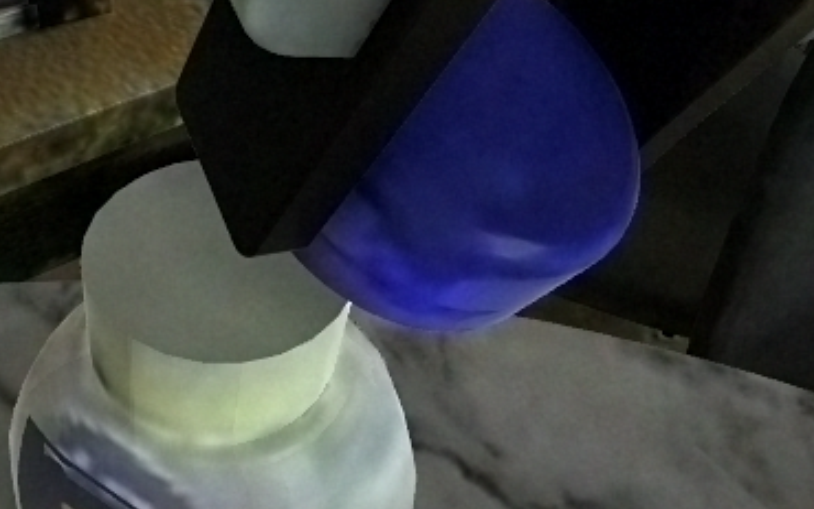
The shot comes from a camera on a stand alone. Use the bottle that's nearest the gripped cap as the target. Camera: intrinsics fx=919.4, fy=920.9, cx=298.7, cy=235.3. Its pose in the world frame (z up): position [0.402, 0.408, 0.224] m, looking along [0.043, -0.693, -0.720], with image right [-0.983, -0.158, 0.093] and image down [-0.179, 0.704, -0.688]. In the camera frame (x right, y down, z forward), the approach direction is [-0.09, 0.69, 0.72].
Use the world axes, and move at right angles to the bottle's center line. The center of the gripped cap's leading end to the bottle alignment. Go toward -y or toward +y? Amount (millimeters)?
-y, 1.5 mm
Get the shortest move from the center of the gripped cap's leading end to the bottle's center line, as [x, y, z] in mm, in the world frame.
[21.0, -1.5, 0.0]
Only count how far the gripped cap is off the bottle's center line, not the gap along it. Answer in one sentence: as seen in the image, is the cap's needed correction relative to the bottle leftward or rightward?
Its needed correction is leftward.
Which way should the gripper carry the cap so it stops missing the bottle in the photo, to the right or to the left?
It should carry it to the left.
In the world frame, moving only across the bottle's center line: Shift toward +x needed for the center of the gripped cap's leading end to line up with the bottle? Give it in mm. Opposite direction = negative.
21.0
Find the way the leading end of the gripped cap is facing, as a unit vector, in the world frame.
[0.35, -0.14, -0.92]
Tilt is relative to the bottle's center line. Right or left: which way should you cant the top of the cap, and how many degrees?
Left, 20 degrees
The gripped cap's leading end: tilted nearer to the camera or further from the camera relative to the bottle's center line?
Further
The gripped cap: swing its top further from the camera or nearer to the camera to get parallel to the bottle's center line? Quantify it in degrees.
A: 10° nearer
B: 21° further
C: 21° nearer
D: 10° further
D
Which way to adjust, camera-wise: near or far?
Far.
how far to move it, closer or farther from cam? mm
farther, 2.6 mm
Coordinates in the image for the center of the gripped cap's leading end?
[406, 174]
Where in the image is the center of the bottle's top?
[222, 250]
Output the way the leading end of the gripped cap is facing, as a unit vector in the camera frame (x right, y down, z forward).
[-0.41, 0.47, 0.78]
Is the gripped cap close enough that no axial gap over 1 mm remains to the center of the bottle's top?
No
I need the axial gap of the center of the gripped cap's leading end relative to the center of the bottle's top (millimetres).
19.9 mm
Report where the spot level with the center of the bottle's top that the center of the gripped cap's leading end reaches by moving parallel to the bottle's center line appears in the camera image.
[378, 287]
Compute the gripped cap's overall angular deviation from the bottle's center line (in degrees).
22°
